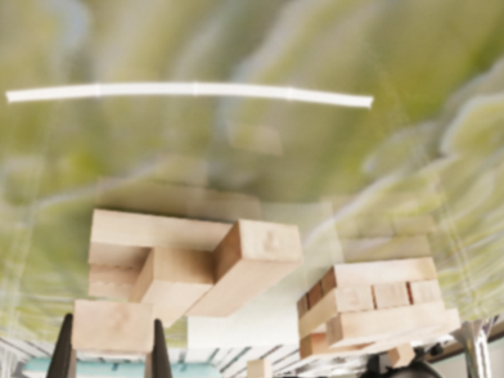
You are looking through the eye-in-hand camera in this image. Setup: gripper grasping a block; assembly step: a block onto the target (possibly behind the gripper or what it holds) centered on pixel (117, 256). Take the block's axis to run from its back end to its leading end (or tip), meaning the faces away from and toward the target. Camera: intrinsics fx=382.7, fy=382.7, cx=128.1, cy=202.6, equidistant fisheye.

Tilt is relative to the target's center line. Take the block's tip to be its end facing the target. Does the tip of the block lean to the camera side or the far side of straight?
It leans to the camera side, by 6°.
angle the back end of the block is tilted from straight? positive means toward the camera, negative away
-6°
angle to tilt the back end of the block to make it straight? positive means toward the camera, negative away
+6°
